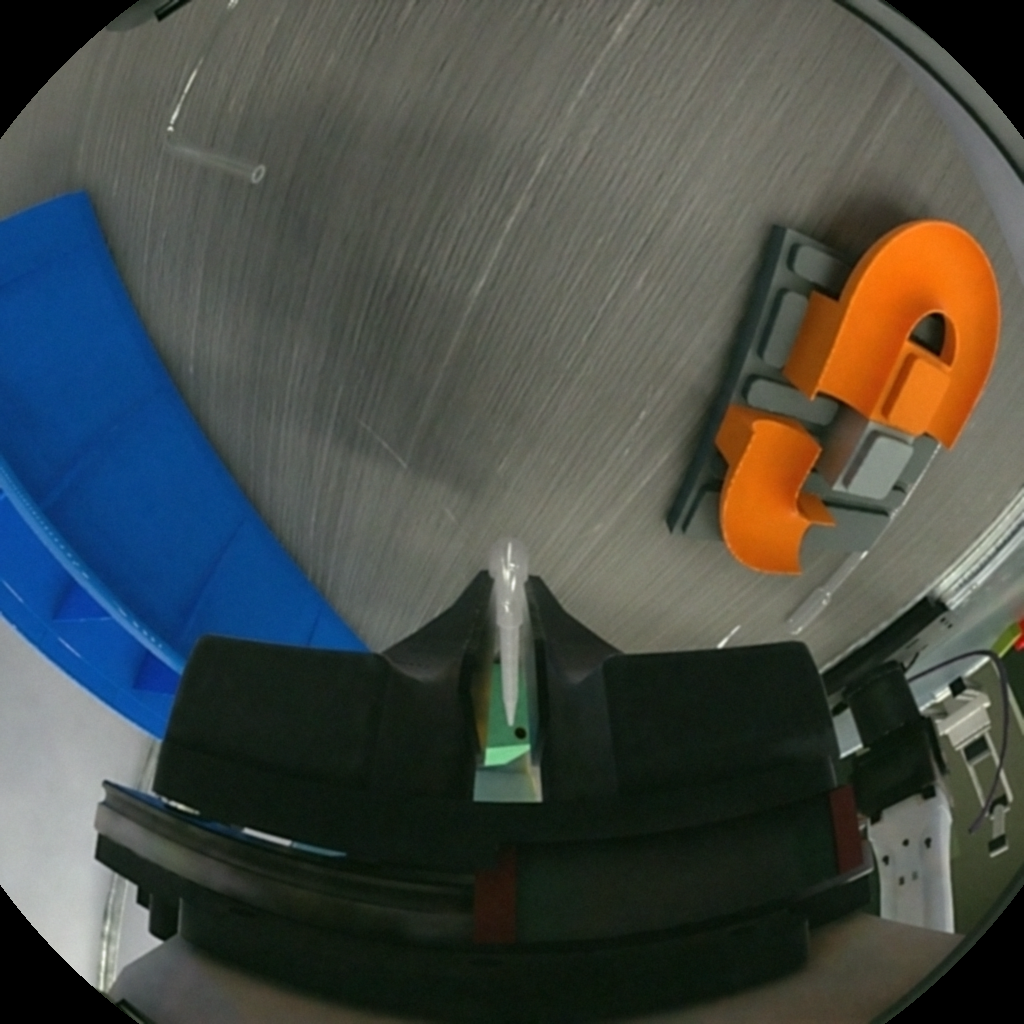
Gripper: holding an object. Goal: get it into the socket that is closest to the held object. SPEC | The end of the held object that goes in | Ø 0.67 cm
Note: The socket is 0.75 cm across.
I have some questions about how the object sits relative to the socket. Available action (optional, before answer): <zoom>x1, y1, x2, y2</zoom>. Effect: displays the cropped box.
<zoom>470, 670, 570, 770</zoom>
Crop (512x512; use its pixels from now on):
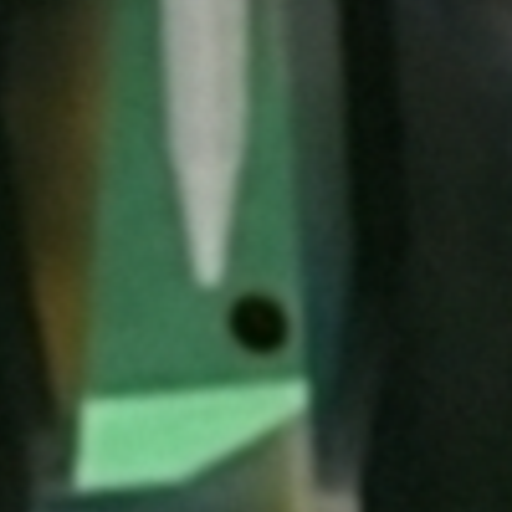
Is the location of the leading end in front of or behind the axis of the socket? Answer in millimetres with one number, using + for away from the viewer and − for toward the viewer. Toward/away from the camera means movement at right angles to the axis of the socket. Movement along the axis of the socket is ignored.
-3
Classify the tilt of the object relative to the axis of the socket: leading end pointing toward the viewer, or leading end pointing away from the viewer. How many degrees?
Away, 19°
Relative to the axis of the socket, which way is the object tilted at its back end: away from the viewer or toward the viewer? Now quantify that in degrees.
Toward, 19°
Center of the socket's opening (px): [259, 323]
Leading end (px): [208, 274]
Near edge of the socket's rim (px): [236, 340]
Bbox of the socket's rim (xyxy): [229, 293, 288, 353]
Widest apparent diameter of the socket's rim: 63 px
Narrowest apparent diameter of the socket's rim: 54 px
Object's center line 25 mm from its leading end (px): [207, 197]
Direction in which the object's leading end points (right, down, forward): [0.00, 0.73, 0.68]
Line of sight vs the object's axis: 19°
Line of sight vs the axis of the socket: 31°
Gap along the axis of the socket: 2 mm
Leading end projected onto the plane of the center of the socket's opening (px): [199, 281]
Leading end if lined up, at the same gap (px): [268, 317]
